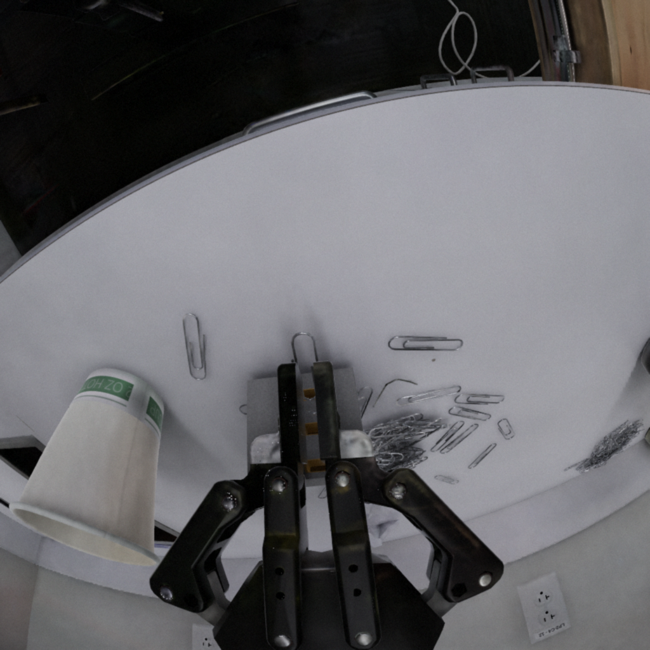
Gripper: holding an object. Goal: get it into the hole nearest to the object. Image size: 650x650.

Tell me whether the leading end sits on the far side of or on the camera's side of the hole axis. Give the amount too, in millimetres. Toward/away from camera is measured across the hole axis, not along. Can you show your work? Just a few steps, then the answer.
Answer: Leading end at [314, 413], hole at [318, 428]
Gap along the axis ≈ 12.9 mm
Pushed straight in, it lands at [317, 423]
Its miss has a component of 5.1 px away from the camera
Scale that way ≈ 1.87 px/mm
Offset = 5.1 / 1.87 = 2.7 mm
Answer: Far side, 2.7 mm
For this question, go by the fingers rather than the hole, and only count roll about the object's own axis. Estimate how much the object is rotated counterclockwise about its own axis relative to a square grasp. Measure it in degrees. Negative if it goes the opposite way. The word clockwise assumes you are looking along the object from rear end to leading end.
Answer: 1
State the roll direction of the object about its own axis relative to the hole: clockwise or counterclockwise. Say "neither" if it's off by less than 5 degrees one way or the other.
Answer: neither
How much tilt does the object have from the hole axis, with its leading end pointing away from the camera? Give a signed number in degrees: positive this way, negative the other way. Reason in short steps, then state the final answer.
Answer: Leading end at [314, 413]
30 mm back along its center line: [306, 369]
If it were straight, that would be at [306, 385]
The difference has a component of 17.2 px away from the camera
At about 2.24 px/mm, that's 17.2 / 2.24 = 7.7 mm
Its rear end leans asin(7.7 / 30) = 15° that way, so its leading end points towards the camera
Answer: -15
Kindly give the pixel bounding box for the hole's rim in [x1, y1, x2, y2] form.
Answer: [302, 420, 334, 435]
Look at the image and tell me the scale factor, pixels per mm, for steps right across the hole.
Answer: 2.0
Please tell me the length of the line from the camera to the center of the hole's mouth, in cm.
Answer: 16.7 cm
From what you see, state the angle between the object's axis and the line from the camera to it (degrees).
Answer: 37 degrees
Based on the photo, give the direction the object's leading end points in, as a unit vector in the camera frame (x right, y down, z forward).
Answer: [0.09, 0.78, 0.62]
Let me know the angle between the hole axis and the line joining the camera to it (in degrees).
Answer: 20 degrees
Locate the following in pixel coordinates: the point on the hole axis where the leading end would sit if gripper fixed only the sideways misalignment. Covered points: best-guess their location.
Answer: [315, 419]
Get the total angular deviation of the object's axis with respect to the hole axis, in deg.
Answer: 15 degrees
